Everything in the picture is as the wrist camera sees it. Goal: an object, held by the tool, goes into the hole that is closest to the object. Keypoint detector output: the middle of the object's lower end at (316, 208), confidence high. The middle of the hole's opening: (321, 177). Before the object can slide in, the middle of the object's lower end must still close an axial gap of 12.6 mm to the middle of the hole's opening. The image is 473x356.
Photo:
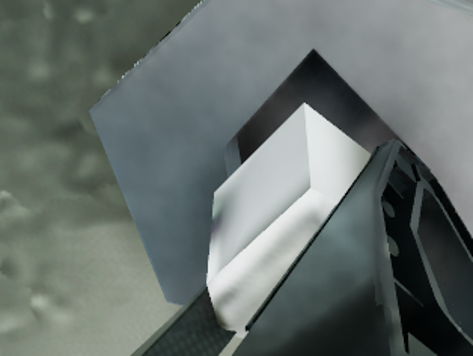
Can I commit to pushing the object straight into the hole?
Not yet. Tilt the object's back end 8 degrees to the left and 15 degrees toward the viewer, pivoting on its leading end. Then push it straight in.
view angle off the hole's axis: 28 degrees
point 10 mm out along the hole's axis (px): (318, 201)
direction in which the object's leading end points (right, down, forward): [-0.15, -0.62, 0.77]
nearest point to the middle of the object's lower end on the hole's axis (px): (318, 208)
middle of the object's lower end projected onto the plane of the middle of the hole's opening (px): (319, 177)
